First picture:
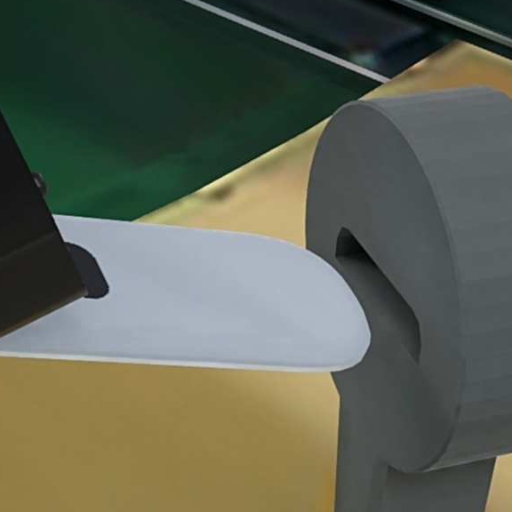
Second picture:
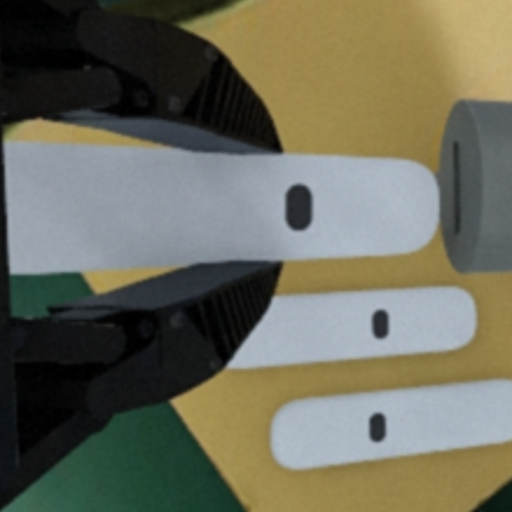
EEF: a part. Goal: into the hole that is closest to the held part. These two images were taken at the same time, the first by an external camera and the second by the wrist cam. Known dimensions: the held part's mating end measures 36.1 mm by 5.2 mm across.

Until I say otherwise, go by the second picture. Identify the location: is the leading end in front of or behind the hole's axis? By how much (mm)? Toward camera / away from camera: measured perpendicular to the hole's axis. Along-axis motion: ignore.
4 mm in front
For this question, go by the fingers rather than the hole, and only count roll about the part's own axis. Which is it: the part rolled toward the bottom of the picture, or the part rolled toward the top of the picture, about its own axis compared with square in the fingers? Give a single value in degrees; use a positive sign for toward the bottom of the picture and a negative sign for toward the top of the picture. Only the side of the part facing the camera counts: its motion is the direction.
1
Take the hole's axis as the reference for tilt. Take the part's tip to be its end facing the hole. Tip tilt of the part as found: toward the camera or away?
As found, the tip is tilted 15° away from the camera.
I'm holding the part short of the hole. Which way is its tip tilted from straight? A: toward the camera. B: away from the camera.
B
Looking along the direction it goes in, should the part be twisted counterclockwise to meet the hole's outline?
Yes.
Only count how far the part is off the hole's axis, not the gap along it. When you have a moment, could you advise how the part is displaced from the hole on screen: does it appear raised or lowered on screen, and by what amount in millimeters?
Lowered, 8 mm
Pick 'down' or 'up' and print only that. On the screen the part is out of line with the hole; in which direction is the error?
down
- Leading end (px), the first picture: [356, 304]
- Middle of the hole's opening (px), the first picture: [377, 289]
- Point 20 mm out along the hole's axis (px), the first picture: [284, 304]
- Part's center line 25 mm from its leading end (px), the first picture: [242, 295]
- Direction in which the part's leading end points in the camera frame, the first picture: [0.84, 0.04, 0.54]
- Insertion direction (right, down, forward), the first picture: [0.90, -0.17, 0.40]
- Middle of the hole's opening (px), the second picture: [456, 187]
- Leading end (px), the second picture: [439, 206]
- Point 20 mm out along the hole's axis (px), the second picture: [411, 187]
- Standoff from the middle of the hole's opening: 9 mm
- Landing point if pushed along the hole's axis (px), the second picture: [459, 206]
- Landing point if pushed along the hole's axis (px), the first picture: [397, 297]
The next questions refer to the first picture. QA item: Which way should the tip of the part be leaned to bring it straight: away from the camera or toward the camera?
The tip should be leaned 10° toward the camera.
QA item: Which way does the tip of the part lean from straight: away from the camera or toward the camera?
The tip leans 10° away from the camera.
